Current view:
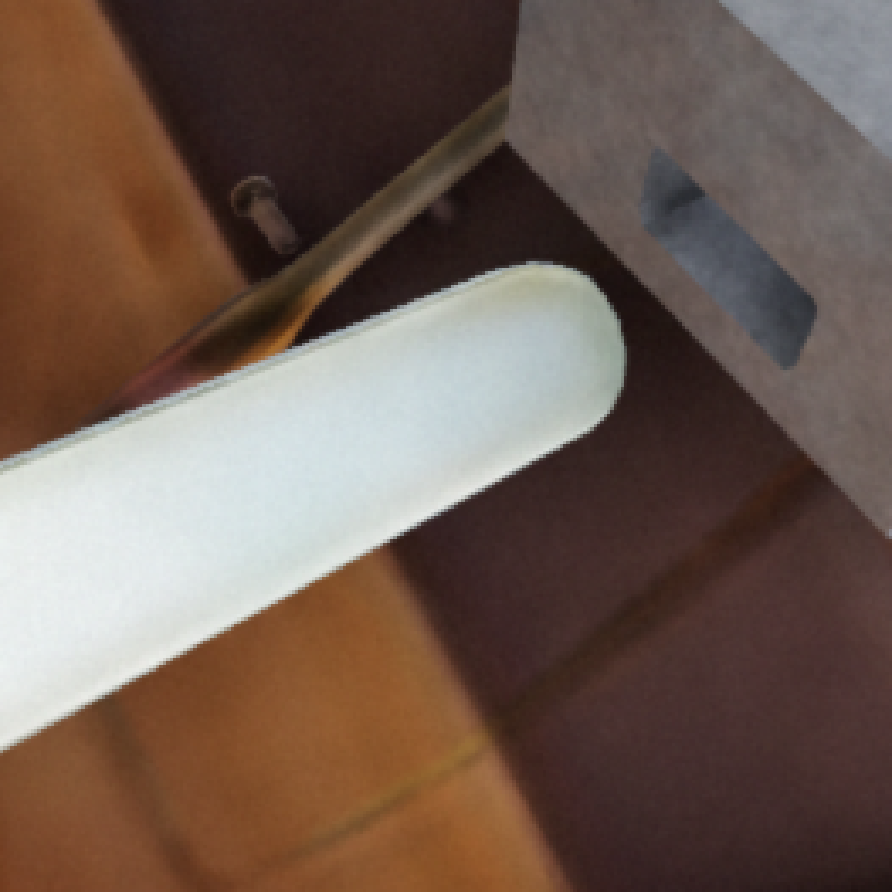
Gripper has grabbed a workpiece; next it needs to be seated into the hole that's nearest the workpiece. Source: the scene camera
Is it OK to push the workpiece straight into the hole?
Not yet. Turn the workpiece 38.8° counterclockwise, as seen from its tail end. Then guide it straight in.
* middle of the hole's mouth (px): [723, 260]
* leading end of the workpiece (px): [610, 320]
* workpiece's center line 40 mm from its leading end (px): [103, 559]
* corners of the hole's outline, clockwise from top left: [654, 140], [821, 306], [790, 377], [635, 219]
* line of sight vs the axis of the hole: 54.8°
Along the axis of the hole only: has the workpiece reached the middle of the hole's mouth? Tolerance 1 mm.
no
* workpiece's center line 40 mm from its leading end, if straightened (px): [113, 576]
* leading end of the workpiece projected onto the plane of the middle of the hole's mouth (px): [722, 262]
